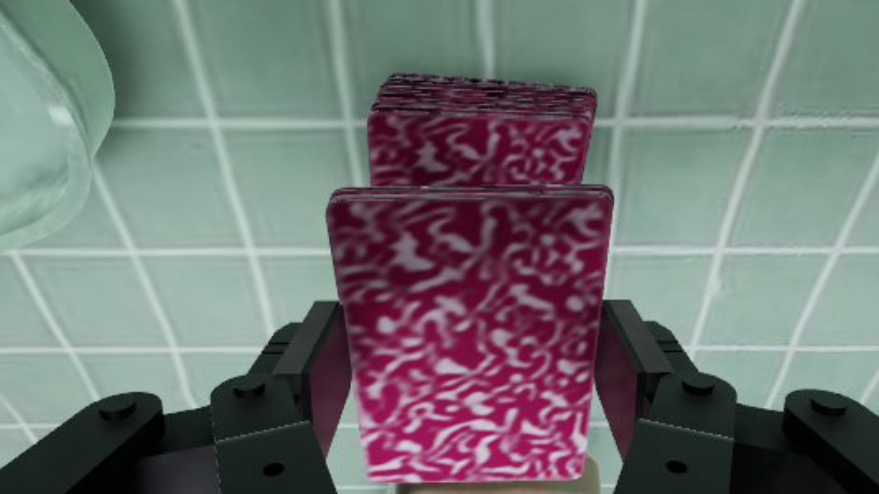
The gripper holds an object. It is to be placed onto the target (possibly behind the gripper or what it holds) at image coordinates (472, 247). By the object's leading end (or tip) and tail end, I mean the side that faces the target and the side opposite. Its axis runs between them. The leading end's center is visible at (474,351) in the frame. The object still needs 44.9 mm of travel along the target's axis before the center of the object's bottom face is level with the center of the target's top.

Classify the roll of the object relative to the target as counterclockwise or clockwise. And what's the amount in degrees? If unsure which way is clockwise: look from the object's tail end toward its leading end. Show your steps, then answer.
Across its leading end, its midline runs from (351,352) to (596,349)
Matched to the target, that would run from (351,347) to (595,354)
So it's rolled about 3° counterclockwise
=> 3 degrees counterclockwise
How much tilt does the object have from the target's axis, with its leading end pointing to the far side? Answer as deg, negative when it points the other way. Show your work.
If it were straight, the object would be seen about 50° from end-on
It's seen about 44° from end-on
Its tail end leans 50 - 44 = 6° to the near side, so its leading end points to the far side
=> 6
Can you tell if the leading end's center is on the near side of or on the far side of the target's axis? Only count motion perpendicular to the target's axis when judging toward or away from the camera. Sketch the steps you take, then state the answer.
Leading end at (474,351), target at (472,247)
Gap along the axis ≈ 44.9 mm
Pushed straight on, it lands at (472,227)
Its miss has a component of 19.6 px to the near side
Scale that way ≈ 2.64 px/mm
Offset = 19.6 / 2.64 = 7.4 mm
=> Near side
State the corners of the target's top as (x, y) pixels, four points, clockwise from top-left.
(364,110), (593,118), (552,349), (378,345)
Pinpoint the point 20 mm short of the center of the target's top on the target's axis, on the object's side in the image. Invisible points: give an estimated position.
(472,296)
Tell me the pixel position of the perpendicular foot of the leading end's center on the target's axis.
(473,371)
